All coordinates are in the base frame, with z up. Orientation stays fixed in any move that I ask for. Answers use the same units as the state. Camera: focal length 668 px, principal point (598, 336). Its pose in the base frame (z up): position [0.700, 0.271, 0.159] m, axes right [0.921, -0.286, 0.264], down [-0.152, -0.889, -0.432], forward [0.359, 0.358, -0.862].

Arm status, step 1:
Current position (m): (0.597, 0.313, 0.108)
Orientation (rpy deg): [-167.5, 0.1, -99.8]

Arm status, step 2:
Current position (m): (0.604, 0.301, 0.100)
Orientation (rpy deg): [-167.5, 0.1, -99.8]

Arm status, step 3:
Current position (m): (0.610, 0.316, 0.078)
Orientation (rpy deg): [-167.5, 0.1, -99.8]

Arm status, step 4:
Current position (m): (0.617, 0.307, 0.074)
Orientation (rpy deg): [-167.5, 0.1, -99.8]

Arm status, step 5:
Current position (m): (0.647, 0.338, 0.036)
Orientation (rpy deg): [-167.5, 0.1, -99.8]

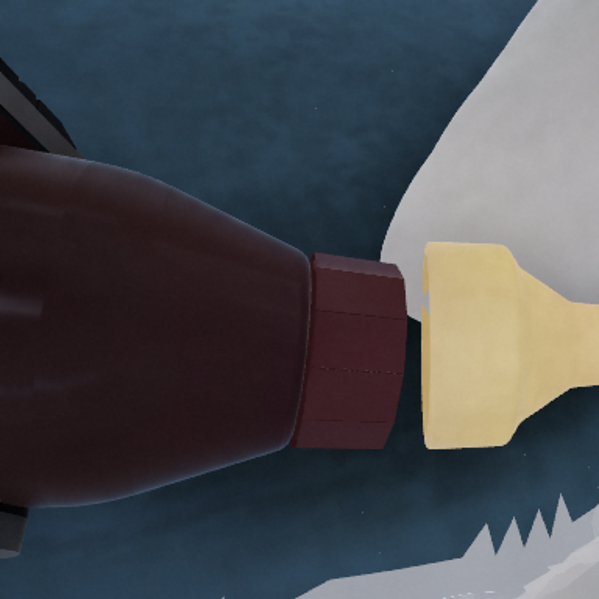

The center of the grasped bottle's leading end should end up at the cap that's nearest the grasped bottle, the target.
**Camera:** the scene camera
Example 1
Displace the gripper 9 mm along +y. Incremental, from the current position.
(0.000, 0.009, 0.000)
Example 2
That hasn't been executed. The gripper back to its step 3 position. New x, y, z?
(0.610, 0.316, 0.078)
